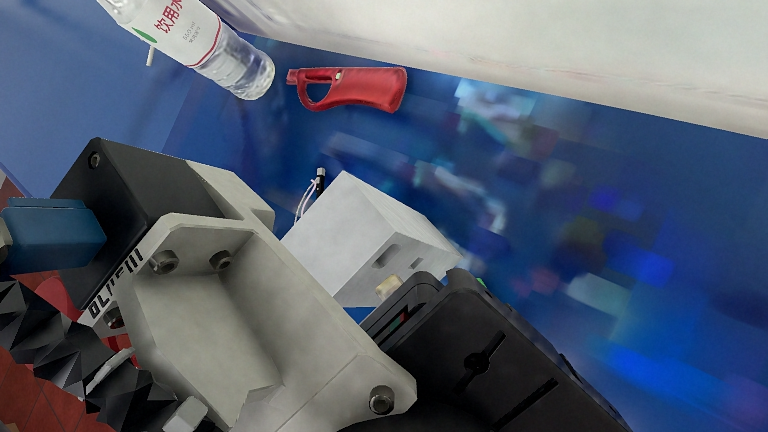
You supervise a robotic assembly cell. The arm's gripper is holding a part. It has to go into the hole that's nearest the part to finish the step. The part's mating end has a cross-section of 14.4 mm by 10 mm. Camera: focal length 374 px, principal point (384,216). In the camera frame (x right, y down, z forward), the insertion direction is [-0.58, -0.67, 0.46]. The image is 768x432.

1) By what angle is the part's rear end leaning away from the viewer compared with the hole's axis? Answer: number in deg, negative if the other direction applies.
1
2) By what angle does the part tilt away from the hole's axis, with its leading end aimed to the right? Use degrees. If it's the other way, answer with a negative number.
1
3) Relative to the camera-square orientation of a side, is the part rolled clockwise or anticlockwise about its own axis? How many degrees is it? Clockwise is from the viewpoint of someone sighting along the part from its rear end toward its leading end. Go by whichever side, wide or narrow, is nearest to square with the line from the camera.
9 degrees anticlockwise
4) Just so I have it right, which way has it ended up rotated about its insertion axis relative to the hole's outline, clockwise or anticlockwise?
Clockwise
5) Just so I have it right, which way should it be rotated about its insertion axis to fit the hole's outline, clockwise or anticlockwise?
Anticlockwise
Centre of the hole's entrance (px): (387,256)
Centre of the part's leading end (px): (385,281)
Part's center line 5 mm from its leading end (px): (390,289)
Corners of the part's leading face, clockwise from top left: (372,289), (392,271), (398,274), (378,291)
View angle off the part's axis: 71 degrees
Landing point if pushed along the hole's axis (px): (373,266)
